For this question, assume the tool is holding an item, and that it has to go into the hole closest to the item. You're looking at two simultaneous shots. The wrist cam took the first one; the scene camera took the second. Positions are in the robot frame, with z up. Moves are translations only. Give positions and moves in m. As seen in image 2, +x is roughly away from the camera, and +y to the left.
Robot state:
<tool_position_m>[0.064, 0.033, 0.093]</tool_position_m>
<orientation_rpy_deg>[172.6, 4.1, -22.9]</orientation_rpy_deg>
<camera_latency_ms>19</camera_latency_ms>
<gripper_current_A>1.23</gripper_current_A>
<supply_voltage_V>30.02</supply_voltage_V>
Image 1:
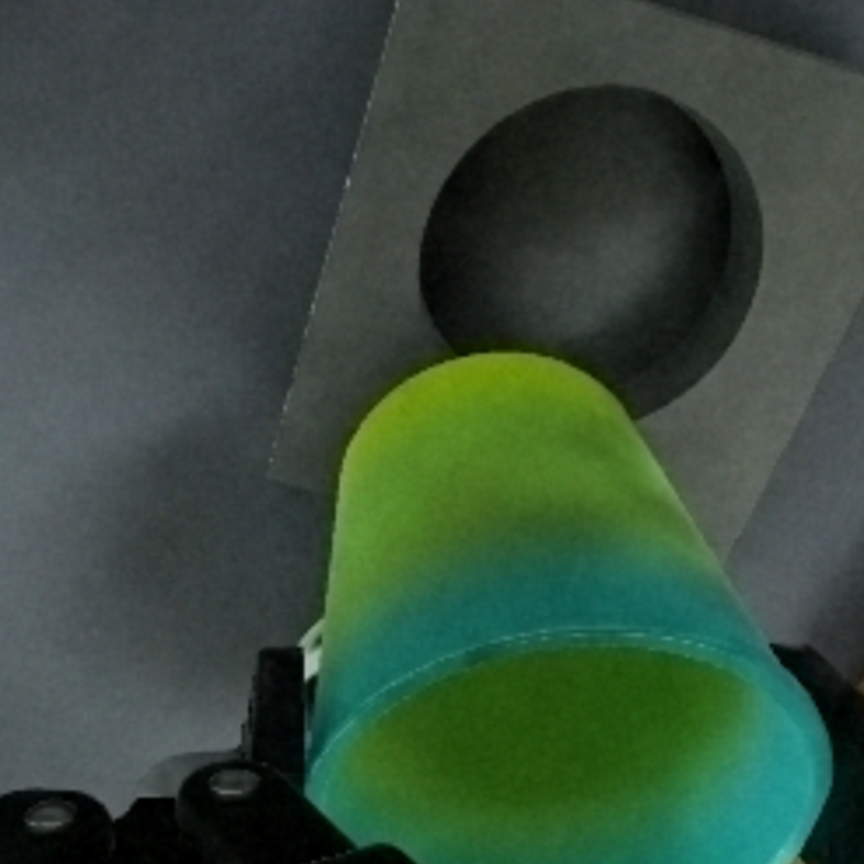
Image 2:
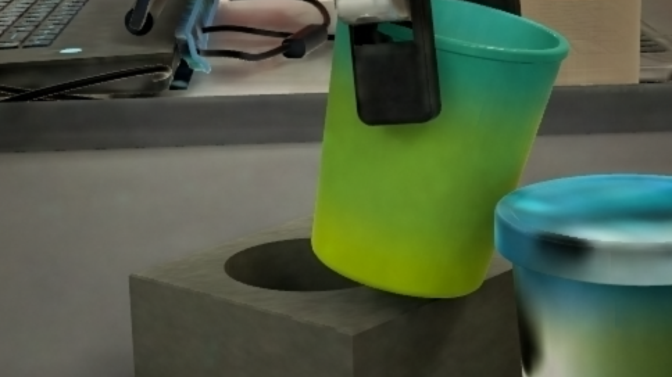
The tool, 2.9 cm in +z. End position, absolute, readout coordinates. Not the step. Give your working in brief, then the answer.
Now at [0.064, 0.033, 0.093]
Move by [0.000, 0.000, 0.029]
x: 0.064 + 0.000 = 0.064
y: 0.033 + 0.000 = 0.033
z: 0.093 + 0.029 = 0.122
Answer: [0.064, 0.033, 0.122]
